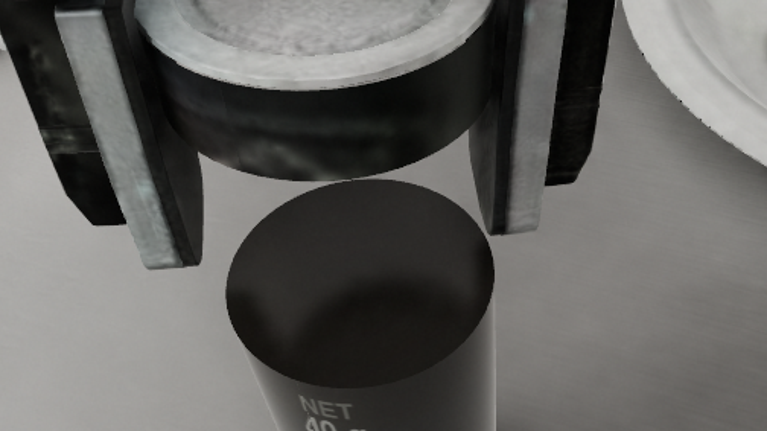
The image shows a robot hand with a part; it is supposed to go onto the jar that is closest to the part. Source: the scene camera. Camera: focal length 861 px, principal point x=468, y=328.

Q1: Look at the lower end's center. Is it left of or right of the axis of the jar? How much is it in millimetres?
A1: 1.3 mm right
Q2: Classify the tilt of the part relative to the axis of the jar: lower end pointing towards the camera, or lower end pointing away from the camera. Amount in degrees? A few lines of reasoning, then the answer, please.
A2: If it were straight, the part would be seen about 53° from end-on
It's seen about 56° from end-on
Its top leans 56 - 53 = 3° away from the camera, so its lower end points towards the camera
So: 3° towards
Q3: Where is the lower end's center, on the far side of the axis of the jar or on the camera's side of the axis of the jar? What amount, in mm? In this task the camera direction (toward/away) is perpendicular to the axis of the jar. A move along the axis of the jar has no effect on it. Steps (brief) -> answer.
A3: Lower end at x=329, y=70, jar at x=360, y=274
Gap along the axis ≈ 33.0 mm
Pushed straight on, it lands at x=364, y=247
Its miss has a component of 25.1 px away from the camera
Scale that way ≈ 5.01 px/mm
Offset = 25.1 / 5.01 = 5.0 mm
So: 5.0 mm to the far side
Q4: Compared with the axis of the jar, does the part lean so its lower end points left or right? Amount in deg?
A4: 3° left
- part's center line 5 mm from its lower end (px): x=324, y=34
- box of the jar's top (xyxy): [225, 179, 493, 387]
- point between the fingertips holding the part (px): x=345, y=218
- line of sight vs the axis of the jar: 40°
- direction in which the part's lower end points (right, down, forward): [-0.01, 0.62, 0.78]
